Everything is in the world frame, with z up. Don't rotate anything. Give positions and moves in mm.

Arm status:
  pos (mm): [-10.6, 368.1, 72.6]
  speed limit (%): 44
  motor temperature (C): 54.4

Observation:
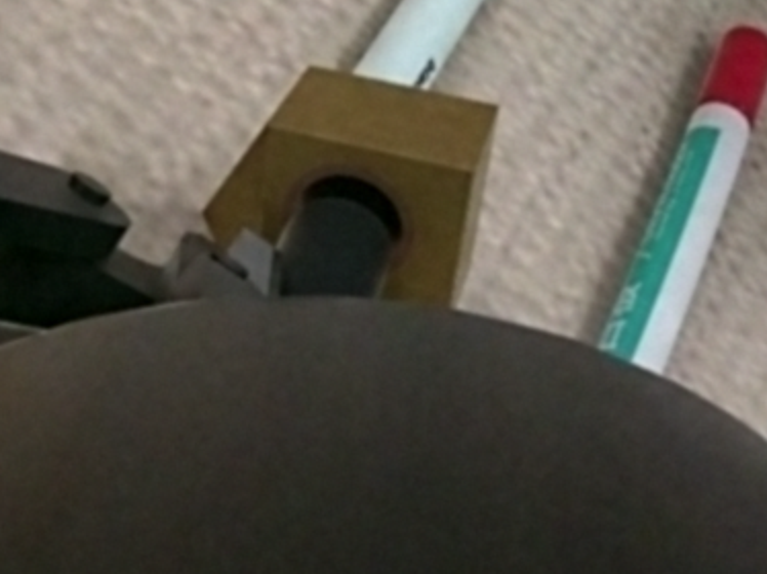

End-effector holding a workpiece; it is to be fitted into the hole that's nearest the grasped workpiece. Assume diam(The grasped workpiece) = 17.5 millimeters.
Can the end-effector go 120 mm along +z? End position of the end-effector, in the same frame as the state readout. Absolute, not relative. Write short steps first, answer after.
Now at [-10.6, 368.1, 72.6]
Move by [0.0, 0.0, 120.0]
x: -10.6 + 0.0 = -10.6
y: 368.1 + 0.0 = 368.1
z: 72.6 + 120.0 = 192.6
Final answer: [-10.6, 368.1, 192.6]
